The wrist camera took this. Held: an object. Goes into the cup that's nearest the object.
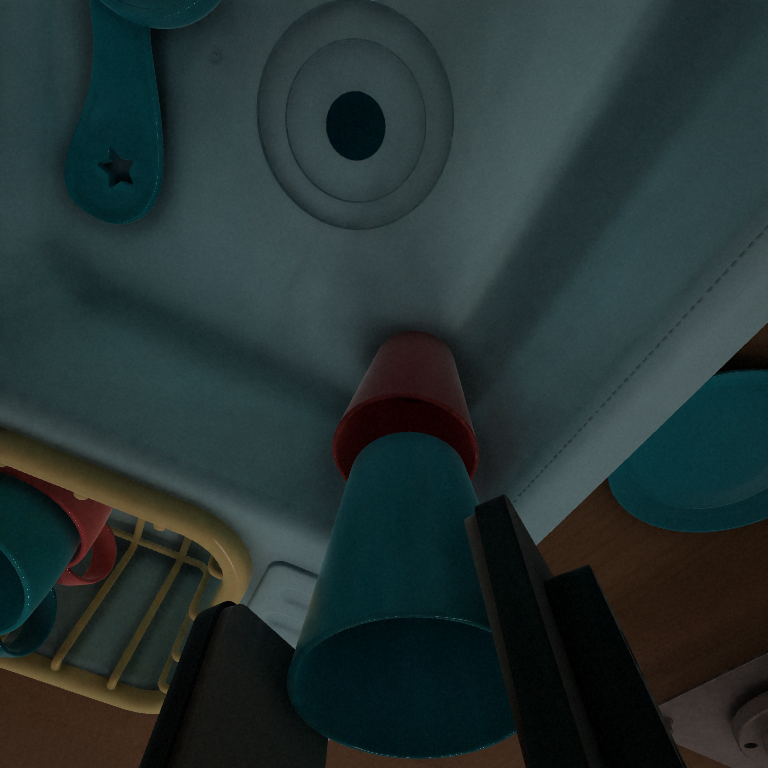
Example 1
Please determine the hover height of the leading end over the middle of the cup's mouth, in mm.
9.2 mm
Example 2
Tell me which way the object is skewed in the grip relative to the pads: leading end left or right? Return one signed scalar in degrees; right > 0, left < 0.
1
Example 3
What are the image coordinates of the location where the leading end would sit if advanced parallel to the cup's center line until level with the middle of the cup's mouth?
[410, 457]
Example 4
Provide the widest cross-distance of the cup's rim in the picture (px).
138 px
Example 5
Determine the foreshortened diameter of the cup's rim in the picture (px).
106 px
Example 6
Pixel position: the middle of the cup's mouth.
[404, 456]
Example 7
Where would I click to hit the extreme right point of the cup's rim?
[473, 464]
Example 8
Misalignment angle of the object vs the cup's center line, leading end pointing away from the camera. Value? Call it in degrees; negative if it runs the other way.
3
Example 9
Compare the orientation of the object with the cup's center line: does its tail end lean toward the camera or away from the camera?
toward
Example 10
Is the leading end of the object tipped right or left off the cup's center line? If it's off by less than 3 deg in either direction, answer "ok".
left
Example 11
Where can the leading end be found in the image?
[408, 479]
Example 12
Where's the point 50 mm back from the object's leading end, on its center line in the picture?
[414, 674]
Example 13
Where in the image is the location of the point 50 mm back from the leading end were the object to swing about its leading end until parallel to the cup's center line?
[388, 680]
